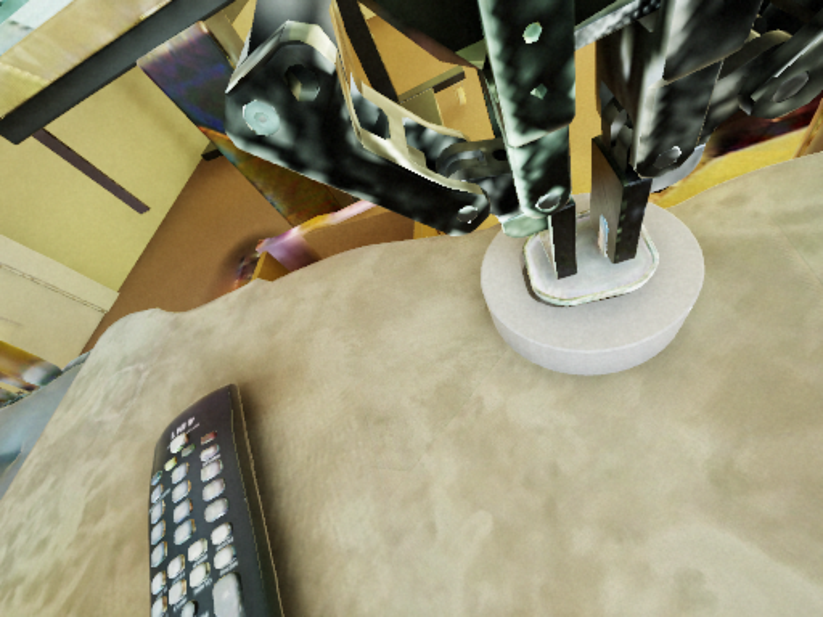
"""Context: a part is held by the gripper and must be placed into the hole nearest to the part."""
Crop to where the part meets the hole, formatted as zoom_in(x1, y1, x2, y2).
zoom_in(480, 170, 780, 470)
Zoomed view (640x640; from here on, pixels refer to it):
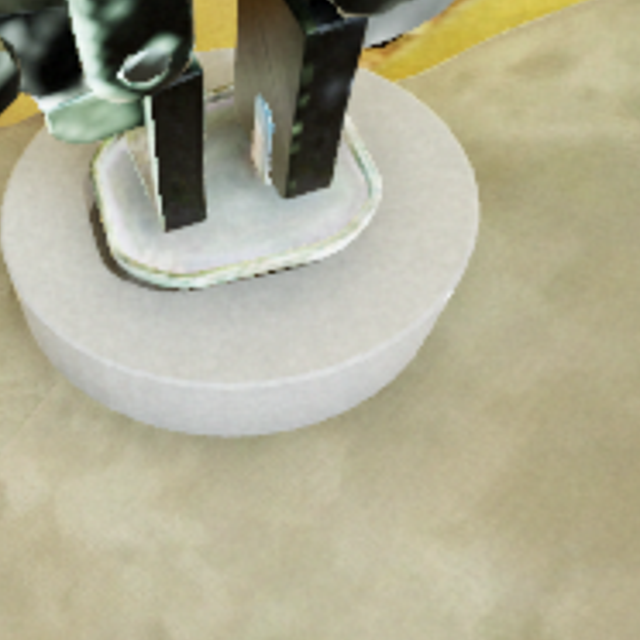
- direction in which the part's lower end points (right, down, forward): [0.41, 0.42, 0.81]
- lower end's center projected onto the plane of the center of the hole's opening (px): x=220, y=216
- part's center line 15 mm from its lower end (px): x=222, y=132
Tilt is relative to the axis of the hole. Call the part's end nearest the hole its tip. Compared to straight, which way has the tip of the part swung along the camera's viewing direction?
Away from the camera
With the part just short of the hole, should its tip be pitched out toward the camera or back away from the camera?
Out toward the camera
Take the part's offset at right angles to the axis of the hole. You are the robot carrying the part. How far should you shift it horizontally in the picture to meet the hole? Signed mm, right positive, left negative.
-2.0 mm
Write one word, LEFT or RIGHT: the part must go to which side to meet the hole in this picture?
LEFT
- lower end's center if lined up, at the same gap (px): x=210, y=163
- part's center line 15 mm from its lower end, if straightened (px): x=225, y=124
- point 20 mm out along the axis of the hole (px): x=211, y=119
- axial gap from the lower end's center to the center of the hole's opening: 8.9 mm
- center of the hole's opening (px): x=208, y=194
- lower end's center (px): x=221, y=185
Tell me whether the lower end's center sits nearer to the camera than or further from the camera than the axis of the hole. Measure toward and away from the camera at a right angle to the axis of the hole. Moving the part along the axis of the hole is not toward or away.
nearer
